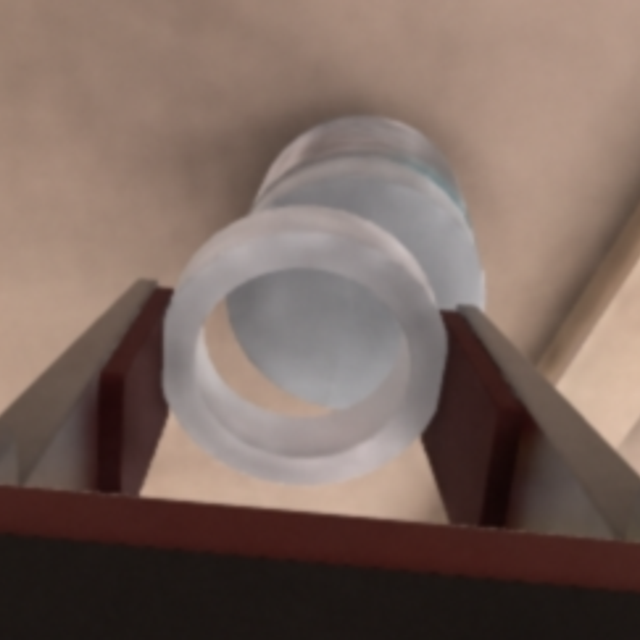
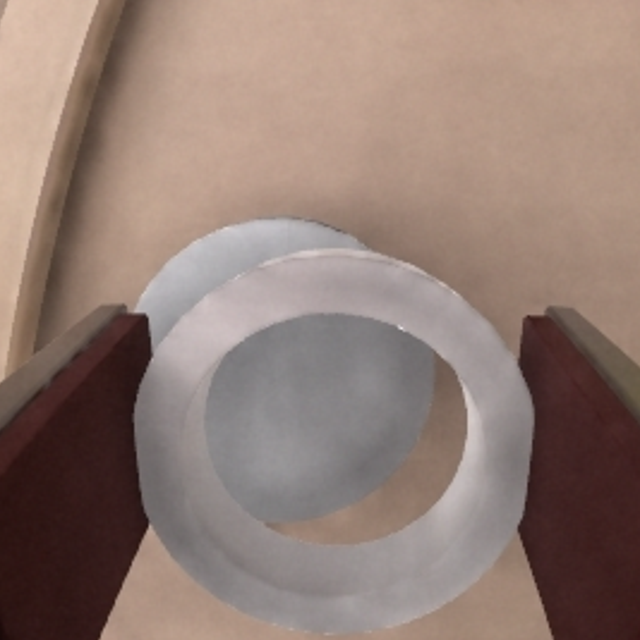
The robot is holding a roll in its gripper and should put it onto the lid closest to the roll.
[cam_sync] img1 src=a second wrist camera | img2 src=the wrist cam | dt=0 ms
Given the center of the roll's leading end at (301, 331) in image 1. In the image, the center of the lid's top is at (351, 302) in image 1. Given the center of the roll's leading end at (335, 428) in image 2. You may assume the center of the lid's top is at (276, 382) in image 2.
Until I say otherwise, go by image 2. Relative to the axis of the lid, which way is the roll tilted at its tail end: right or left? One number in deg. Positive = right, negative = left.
-4
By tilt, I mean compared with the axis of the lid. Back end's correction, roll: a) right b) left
a
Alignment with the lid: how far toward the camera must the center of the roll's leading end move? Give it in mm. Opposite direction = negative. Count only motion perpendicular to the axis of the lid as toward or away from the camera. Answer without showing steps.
1
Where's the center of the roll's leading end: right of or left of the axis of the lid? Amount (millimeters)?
8 mm right
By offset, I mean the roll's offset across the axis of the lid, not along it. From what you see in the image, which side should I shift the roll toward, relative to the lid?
The left
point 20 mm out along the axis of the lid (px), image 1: (347, 351)
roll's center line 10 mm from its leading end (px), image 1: (301, 359)
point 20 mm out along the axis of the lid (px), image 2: (271, 424)
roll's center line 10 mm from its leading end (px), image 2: (333, 457)
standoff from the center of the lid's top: 18 mm
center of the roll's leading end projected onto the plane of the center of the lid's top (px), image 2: (329, 390)
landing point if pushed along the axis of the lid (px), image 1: (310, 290)
